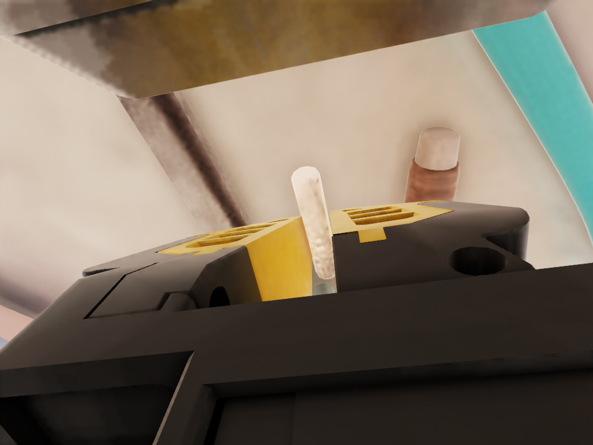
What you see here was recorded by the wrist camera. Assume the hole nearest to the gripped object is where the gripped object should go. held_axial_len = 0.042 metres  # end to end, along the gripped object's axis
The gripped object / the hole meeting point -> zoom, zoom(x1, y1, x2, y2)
zoom(260, 180, 410, 330)
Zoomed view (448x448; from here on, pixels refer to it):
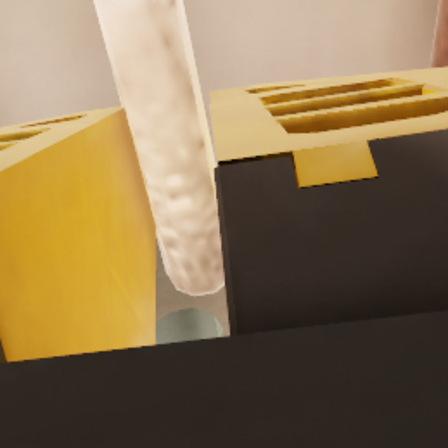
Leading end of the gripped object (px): [202, 274]
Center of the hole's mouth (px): [184, 335]
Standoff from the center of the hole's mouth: 12.3 mm
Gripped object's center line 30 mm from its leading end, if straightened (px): [152, 58]

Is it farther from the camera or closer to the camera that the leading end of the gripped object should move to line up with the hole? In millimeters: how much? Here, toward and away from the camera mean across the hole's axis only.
Farther, 3.2 mm

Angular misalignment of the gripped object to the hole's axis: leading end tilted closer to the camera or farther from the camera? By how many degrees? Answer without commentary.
Farther, 7°

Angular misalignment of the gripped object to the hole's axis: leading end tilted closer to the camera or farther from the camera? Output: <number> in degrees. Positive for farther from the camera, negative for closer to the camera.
7

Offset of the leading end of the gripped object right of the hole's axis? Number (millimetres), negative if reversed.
3.7
